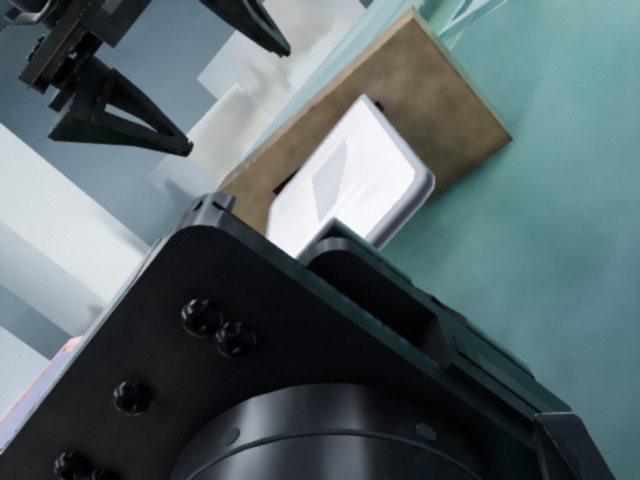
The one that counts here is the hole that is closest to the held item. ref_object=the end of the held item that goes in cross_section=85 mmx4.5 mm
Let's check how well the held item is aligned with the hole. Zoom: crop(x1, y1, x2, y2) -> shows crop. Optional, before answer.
crop(210, 50, 500, 340)
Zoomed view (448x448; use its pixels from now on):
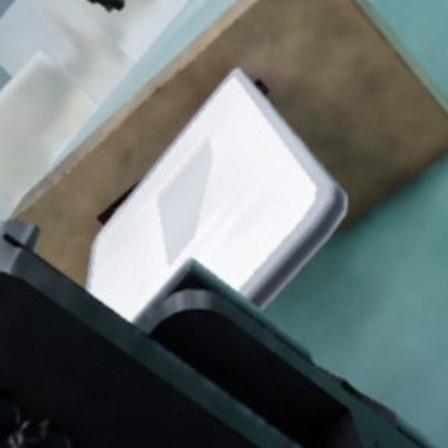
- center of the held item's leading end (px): x=166, y=158
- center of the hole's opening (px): x=178, y=158
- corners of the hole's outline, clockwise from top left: x=95, y=217, x=259, y=78, x=270, y=91, x=106, y=228
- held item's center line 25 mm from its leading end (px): x=169, y=175
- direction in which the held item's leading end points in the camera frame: [-0.03, -0.37, 0.93]
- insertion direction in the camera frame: [0.13, -0.52, 0.84]
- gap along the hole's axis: 9 mm
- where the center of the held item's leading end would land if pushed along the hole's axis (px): x=170, y=149
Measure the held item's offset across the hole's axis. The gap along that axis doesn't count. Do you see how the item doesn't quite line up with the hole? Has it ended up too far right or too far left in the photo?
It's ended up too far left.
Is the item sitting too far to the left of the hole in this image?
Yes
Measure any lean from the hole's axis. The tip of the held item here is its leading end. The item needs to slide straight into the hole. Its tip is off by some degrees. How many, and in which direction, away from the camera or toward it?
12 degrees, away from the camera.
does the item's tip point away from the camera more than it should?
yes
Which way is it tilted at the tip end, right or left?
left
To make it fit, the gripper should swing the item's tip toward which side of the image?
Right
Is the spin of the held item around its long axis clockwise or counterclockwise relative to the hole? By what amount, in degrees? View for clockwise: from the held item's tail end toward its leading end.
7 deg counterclockwise
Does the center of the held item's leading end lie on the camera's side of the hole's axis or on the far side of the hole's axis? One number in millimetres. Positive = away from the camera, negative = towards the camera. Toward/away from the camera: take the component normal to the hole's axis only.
-2
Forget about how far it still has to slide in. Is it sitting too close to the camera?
Yes
